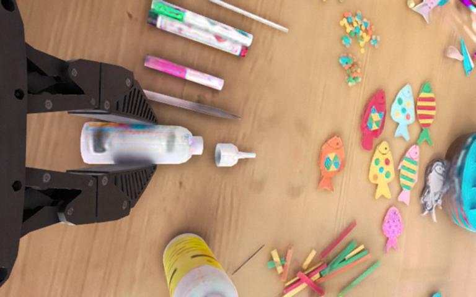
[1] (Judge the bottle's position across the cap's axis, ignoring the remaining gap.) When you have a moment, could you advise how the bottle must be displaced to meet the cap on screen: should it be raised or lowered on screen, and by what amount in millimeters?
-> Lowered, 7.6 mm
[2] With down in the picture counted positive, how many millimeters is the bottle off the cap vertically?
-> -7.6 mm
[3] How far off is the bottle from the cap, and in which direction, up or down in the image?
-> 7.6 mm up
